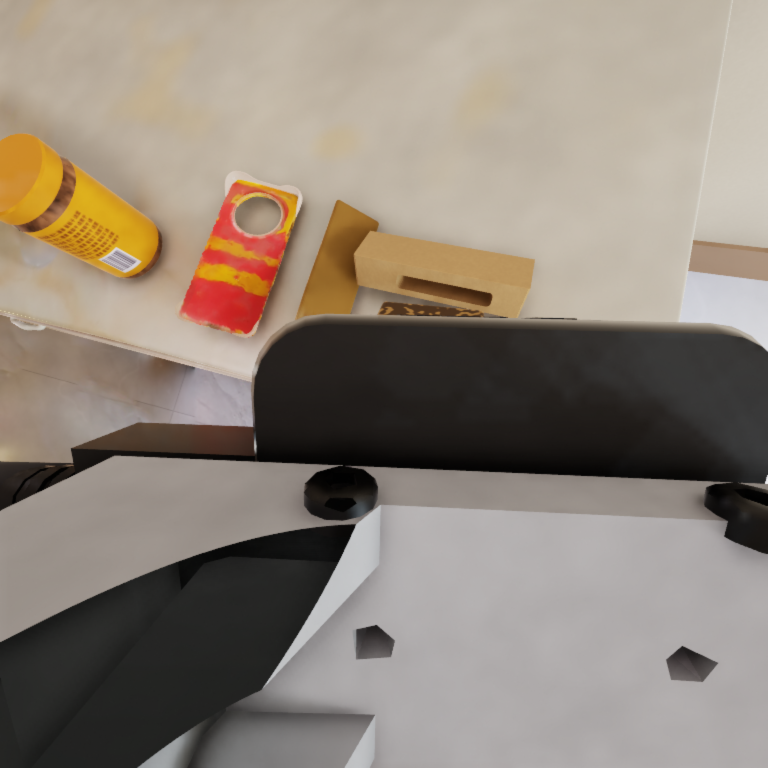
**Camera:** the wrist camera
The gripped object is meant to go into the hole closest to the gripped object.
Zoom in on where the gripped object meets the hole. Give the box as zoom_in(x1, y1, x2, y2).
zoom_in(370, 200, 550, 380)
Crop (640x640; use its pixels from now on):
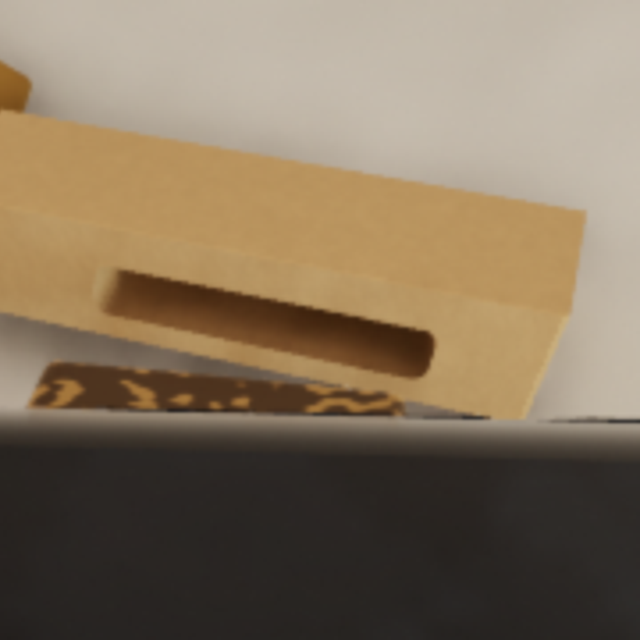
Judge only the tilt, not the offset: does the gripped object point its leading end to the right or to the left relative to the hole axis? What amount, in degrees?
Left, 4°
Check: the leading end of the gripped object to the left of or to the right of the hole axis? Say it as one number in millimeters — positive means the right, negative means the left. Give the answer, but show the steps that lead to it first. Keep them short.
Leading end at (220, 394), hole at (257, 322)
Gap along the axis ≈ 26.3 mm
Pushed straight in, it lands at (250, 319)
Its miss has a component of 7.5 px to the left
Scale that way ≈ 4.36 px/mm
Offset = 7.5 / 4.36 = 1.7 mm
=> -1.7
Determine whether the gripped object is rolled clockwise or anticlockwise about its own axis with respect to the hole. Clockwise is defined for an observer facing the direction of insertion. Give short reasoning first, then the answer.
Across its leading end, its midline runs from (50, 377) to (401, 412)
Matched to the hole, that would run from (50, 368) to (398, 422)
So it's rolled about 4° anticlockwise
=> Anticlockwise
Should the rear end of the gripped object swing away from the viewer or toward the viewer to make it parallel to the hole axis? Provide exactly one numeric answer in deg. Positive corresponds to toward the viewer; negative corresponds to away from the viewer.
-12
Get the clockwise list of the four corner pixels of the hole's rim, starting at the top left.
(94, 263), (440, 333), (424, 382), (93, 311)
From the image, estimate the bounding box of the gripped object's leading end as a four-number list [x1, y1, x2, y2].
[49, 356, 405, 434]
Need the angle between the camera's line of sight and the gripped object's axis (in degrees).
31°
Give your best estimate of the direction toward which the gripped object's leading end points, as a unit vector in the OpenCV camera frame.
[0.24, -0.68, 0.69]
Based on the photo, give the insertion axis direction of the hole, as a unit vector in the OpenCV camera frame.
[0.34, -0.78, 0.53]
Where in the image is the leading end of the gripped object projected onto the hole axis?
(227, 396)
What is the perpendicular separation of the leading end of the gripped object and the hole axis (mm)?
1.7 mm
